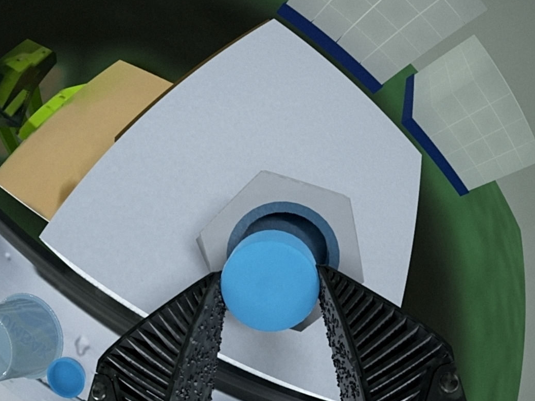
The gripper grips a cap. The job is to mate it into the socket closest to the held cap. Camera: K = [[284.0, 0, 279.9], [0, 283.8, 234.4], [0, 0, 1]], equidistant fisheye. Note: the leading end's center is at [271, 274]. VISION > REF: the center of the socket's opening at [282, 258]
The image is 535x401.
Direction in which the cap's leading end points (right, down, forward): [0.03, -0.16, 0.99]
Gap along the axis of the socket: 13 mm
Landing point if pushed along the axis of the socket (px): [274, 263]
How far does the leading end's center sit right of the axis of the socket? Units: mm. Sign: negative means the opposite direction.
-3
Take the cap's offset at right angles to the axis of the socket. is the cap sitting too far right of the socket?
no
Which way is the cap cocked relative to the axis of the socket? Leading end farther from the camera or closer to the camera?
Farther
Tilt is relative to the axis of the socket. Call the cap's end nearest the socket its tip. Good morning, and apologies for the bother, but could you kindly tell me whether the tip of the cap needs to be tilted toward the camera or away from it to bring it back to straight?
Toward
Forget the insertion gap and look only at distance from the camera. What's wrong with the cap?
Too far from the camera.
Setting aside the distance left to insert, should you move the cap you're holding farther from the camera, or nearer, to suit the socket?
Nearer
